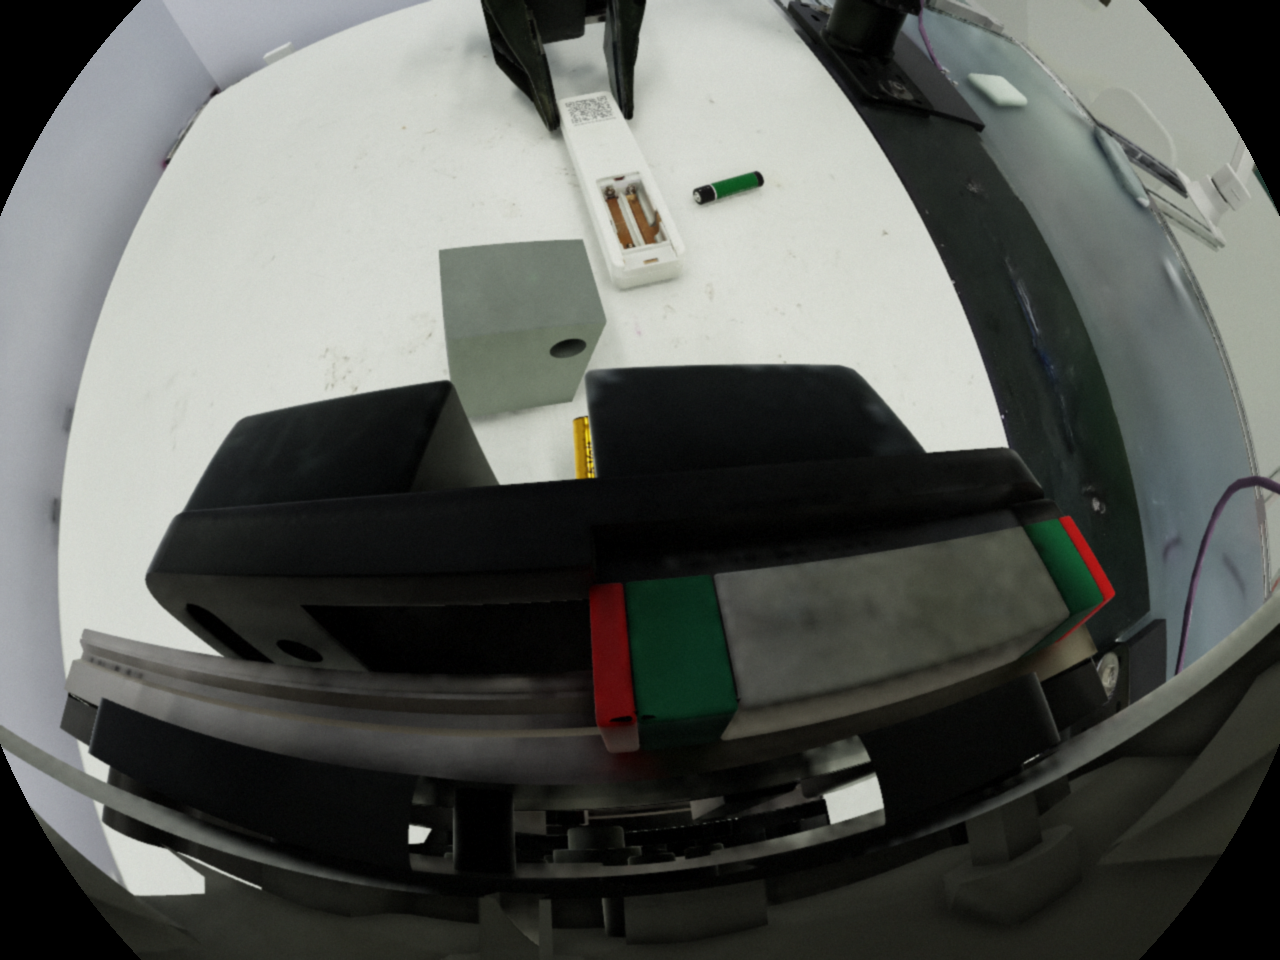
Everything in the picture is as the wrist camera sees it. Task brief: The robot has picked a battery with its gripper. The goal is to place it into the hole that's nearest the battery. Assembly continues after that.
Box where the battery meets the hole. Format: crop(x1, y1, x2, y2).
crop(460, 300, 660, 500)
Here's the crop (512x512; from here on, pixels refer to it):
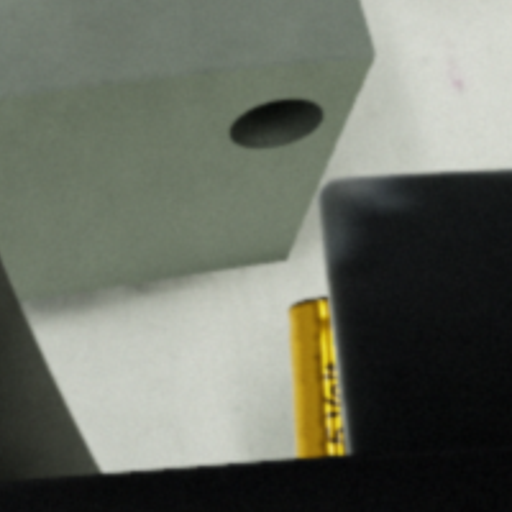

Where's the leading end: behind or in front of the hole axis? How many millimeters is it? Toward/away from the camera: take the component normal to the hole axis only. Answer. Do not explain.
2.4 mm behind

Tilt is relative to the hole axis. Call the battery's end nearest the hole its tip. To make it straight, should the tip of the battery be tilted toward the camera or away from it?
The tip should be tilted 6° away from the camera.

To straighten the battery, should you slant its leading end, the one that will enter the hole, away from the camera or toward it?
away
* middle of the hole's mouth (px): [276, 124]
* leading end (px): [326, 305]
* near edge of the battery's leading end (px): [323, 295]
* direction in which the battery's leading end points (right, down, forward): [-0.07, -0.99, 0.11]
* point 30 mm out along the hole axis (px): [327, 326]
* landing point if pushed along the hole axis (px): [282, 131]
